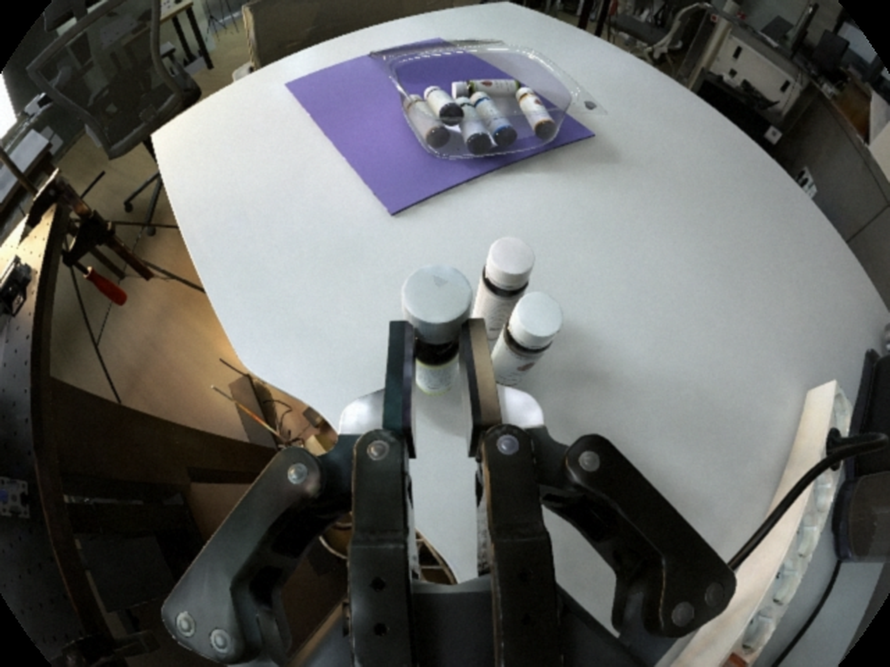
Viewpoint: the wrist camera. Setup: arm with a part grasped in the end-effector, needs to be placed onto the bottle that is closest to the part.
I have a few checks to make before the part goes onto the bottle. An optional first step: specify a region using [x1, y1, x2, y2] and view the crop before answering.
[350, 220, 530, 400]
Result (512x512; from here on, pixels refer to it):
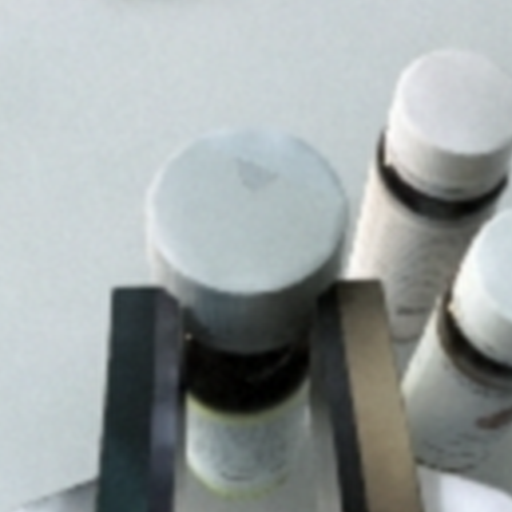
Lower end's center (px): (245, 268)
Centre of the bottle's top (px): (242, 318)
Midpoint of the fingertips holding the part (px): (248, 340)
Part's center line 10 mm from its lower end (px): (246, 223)
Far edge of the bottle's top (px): (242, 268)
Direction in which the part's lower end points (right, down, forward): [-0.03, 0.44, 0.90]
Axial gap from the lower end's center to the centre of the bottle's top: 0.032 m
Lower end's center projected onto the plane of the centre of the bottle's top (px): (244, 363)
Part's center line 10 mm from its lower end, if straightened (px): (245, 227)

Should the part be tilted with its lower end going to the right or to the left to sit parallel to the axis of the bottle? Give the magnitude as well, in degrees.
0°

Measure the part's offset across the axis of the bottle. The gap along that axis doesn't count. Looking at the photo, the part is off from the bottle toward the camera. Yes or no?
Yes

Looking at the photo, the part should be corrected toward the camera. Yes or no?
No
